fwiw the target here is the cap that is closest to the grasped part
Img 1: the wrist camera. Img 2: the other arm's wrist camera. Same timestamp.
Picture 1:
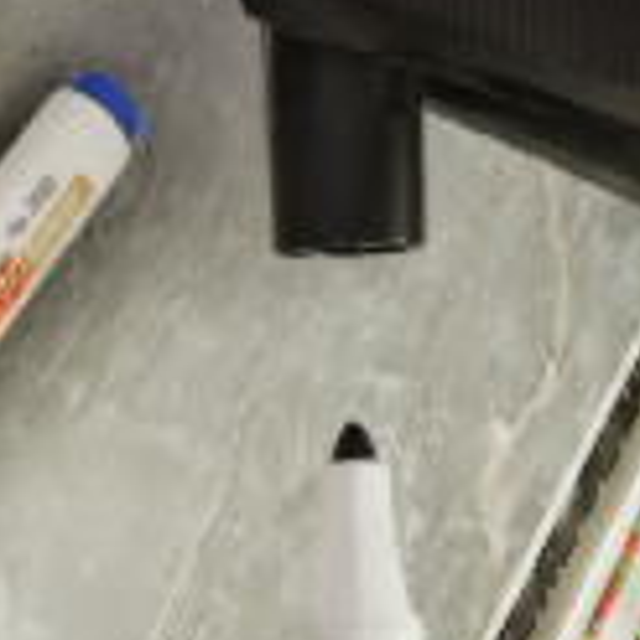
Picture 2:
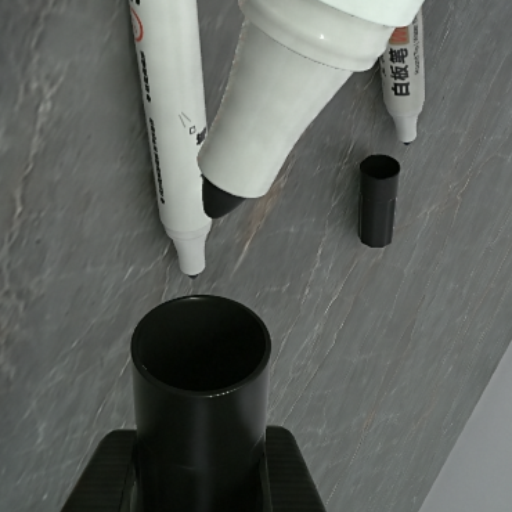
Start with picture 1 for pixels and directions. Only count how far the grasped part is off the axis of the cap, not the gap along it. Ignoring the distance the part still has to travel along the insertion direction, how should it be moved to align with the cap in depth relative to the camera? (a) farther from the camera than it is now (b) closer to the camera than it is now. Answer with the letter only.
a

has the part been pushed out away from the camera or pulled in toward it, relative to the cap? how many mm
pulled in toward the camera, 1 mm

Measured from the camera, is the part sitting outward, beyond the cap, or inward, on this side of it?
Inward

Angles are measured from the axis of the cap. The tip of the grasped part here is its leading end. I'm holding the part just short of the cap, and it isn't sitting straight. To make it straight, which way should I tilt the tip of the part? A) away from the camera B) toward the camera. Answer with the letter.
B
